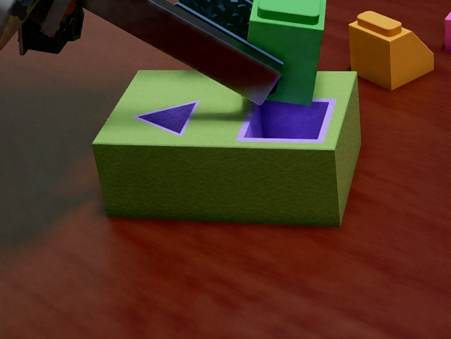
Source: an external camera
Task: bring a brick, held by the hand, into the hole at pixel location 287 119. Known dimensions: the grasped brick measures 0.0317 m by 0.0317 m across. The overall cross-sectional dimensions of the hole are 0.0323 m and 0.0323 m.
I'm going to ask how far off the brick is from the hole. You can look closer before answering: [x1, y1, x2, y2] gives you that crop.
[160, 0, 380, 220]
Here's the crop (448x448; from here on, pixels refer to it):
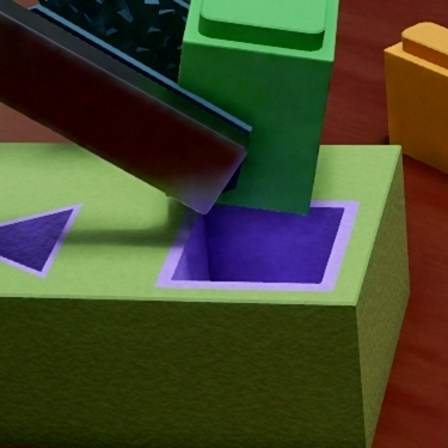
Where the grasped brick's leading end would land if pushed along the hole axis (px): [244, 191]
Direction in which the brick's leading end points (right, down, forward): [-0.09, 0.80, 0.59]
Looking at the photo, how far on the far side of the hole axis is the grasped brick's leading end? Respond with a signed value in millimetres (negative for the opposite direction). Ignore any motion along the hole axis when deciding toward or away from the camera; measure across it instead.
23.9
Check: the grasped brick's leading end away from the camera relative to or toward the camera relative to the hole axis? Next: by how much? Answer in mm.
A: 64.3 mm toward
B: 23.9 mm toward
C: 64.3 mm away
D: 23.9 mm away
D
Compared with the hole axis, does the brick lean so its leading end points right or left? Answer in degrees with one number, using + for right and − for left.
-12
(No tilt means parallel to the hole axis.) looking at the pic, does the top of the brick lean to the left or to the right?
right
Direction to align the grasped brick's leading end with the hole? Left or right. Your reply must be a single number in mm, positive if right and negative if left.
2.2
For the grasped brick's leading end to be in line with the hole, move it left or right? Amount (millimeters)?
Right, 2.2 mm
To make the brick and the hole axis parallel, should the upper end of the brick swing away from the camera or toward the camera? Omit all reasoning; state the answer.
Away
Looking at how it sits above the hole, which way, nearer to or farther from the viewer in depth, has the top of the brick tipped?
Toward the viewer
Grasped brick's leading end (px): [241, 168]
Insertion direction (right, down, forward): [0.12, 0.84, 0.53]
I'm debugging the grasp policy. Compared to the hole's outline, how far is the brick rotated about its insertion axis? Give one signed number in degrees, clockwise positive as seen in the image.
-7°
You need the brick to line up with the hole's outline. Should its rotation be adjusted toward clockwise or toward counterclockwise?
It should be adjusted toward clockwise.
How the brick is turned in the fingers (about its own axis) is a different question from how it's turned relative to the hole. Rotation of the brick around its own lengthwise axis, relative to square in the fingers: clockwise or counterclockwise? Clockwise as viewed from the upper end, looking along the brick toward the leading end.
Counterclockwise
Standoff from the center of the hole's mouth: 5.8 mm
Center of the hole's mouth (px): [259, 243]
